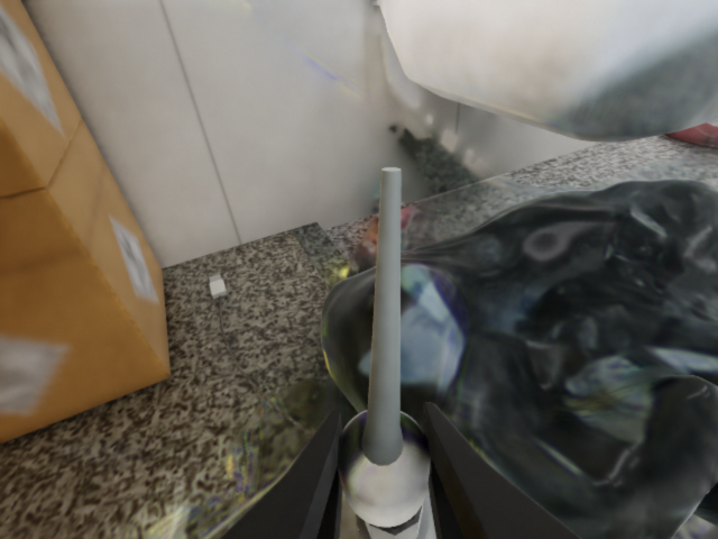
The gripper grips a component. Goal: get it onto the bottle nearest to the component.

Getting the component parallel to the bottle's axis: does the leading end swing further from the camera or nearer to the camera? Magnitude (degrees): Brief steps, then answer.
Leading end at [384, 476]
50 mm back along its center line: [379, 388]
If it were straight, that would be at [378, 377]
The difference has a component of 10.7 px nearer to the camera
At about 4.17 px/mm, that's 10.7 / 4.17 = 2.6 mm
Its top leans asin(2.6 / 50) = 3° that way, so its leading end points further from the camera
Answer: 3 deg nearer
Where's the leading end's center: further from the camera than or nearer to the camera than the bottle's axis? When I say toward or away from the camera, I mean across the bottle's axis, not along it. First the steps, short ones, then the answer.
Leading end at [384, 476], bottle at [391, 496]
Gap along the axis ≈ 7.6 mm
Pushed straight on, it lands at [385, 487]
Its miss has a component of 9.0 px further from the camera
Scale that way ≈ 3.59 px/mm
Offset = 9.0 / 3.59 = 2.5 mm
Answer: further
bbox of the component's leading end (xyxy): [342, 434, 427, 527]
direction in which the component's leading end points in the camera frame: [0.07, 0.74, 0.66]
